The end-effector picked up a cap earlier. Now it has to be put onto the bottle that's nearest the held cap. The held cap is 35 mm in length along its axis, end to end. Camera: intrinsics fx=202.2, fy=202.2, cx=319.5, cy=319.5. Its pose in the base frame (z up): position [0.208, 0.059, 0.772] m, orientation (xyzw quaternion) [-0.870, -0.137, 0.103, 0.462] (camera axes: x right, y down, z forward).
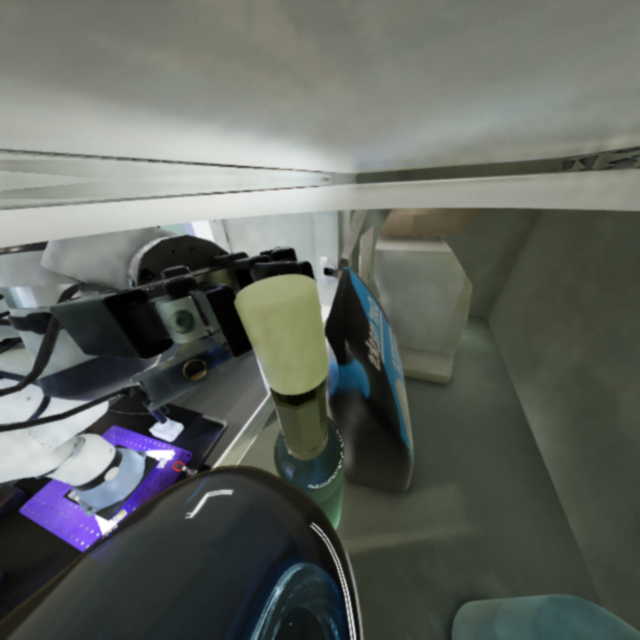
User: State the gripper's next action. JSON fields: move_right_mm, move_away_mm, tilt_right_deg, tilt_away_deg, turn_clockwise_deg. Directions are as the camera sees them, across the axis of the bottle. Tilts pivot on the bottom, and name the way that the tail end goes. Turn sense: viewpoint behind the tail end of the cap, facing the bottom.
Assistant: {"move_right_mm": -1.3, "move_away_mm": -4.7, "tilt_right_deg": 4, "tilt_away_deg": -3, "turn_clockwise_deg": 0}
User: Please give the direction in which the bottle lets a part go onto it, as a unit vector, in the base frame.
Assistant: [0.00, 0.00, -1.00]
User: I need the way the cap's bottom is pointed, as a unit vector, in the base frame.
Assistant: [0.08, -0.01, -1.00]
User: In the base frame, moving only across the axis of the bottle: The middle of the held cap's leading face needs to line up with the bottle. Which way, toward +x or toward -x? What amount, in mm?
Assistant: +x, 1.4 mm
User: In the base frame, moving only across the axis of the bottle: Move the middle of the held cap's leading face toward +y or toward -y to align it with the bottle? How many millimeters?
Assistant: -y, 4.7 mm
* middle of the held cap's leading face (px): (298, 369)
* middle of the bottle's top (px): (297, 384)
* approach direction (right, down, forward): [0.05, 0.83, 0.55]
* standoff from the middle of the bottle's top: 3.0 mm
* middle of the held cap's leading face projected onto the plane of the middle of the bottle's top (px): (299, 374)
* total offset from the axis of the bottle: 4.9 mm
